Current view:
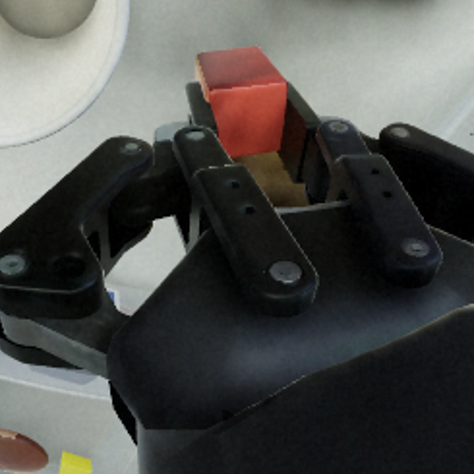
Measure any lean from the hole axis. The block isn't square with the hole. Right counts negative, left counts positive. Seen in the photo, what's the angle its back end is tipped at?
3°

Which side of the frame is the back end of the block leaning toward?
Left

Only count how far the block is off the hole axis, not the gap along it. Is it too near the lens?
Yes

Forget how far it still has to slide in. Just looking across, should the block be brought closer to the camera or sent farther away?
farther away

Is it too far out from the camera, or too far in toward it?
Too far in toward the camera, 11 mm.

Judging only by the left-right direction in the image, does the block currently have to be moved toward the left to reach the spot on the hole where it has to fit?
No

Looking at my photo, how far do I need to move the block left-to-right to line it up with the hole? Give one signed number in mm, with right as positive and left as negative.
+23 mm

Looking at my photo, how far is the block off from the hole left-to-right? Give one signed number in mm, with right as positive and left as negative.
-23 mm

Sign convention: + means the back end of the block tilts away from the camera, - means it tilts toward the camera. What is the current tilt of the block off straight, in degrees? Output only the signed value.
-8
